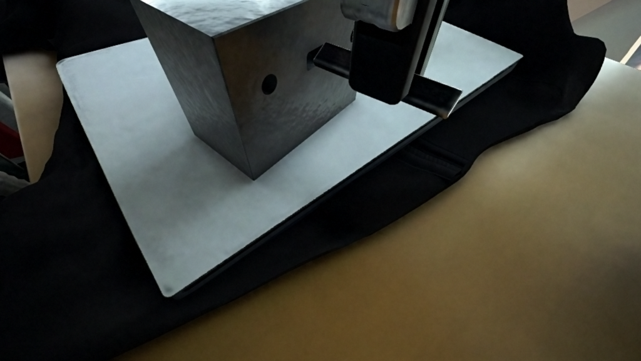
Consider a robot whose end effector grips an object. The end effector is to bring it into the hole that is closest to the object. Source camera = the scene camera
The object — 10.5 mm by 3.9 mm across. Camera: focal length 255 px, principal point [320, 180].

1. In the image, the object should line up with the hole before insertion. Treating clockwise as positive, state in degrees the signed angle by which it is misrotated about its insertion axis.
-29°
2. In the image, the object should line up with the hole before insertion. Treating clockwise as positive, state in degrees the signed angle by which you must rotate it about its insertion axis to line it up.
+29°
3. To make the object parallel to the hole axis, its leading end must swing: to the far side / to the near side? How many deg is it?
Near side, 1 deg
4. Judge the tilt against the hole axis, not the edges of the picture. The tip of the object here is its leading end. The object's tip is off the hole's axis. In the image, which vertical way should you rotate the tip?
Up
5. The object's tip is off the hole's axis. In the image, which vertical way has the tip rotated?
Down
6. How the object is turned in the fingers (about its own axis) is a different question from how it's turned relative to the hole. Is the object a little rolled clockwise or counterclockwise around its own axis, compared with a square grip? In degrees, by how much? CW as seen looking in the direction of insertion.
Counterclockwise, 28 deg
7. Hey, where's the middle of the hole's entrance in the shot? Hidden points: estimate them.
[317, 56]
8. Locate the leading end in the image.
[319, 53]
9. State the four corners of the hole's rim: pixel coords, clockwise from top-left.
[306, 53], [328, 41], [327, 59], [306, 71]
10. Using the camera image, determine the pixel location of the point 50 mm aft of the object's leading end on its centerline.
[430, 96]
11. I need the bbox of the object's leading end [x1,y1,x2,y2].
[311, 40, 327, 66]
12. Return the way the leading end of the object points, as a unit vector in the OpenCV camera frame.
[-0.78, -0.49, 0.39]
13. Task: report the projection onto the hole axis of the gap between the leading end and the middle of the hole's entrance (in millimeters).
1.9 mm
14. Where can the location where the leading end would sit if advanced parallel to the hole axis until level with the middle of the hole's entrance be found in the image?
[316, 52]
